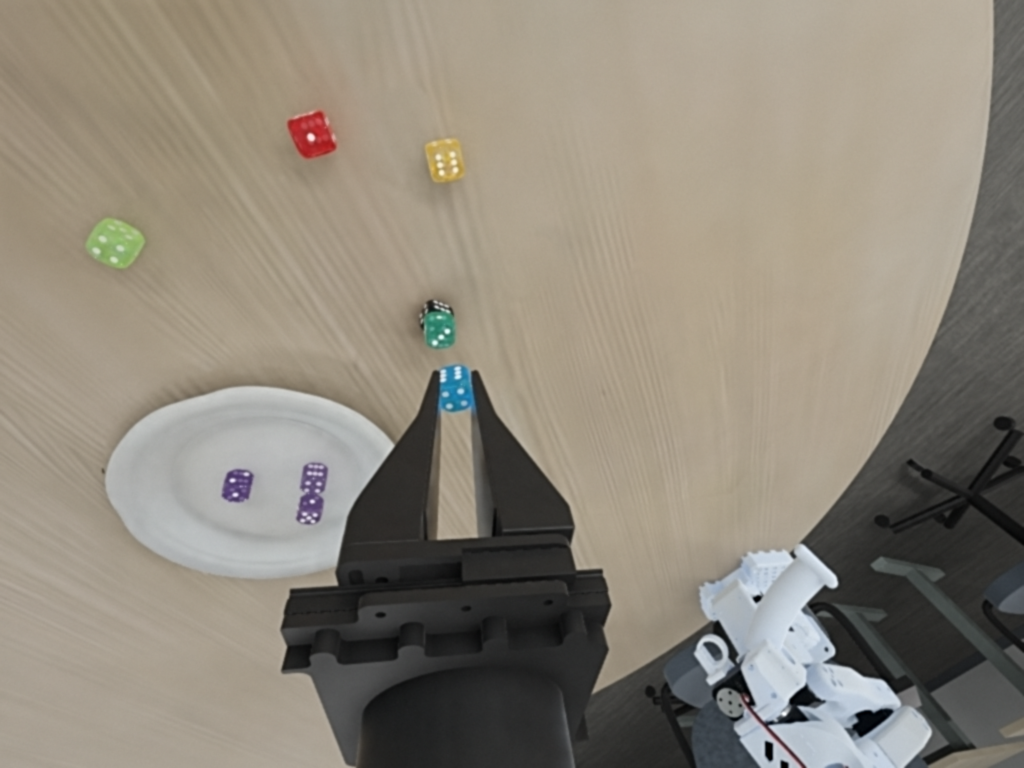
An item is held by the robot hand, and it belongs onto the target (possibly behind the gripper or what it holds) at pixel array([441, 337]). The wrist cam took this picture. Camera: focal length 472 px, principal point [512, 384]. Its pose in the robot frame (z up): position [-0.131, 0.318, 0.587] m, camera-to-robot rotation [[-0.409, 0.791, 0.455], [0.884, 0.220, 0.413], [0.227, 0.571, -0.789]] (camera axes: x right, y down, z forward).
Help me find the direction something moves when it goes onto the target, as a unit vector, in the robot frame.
[0.00, 0.00, -1.00]
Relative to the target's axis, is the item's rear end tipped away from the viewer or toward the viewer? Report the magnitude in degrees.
toward, 1 degree
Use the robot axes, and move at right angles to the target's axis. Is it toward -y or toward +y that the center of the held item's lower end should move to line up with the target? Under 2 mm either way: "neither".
neither
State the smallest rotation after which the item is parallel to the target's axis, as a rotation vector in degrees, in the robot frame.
[-6, -2, 0]
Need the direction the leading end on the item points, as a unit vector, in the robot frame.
[-0.04, 0.11, -0.99]
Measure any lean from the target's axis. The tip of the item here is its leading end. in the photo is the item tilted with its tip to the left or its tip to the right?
right
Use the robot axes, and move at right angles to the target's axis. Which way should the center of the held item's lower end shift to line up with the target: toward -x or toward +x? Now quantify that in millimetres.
+x, 2.7 mm
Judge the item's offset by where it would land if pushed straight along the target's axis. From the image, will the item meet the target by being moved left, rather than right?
Yes
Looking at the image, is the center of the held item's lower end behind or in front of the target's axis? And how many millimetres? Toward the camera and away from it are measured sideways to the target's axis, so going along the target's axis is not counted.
in front, 2.1 mm
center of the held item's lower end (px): [454, 378]
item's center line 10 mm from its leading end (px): [454, 392]
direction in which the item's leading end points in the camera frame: [-0.11, -0.58, 0.81]
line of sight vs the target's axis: 30 degrees
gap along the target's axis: 38.8 mm
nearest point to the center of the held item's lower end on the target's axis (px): [451, 383]
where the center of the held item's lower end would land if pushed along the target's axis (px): [443, 332]
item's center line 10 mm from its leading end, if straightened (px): [457, 392]
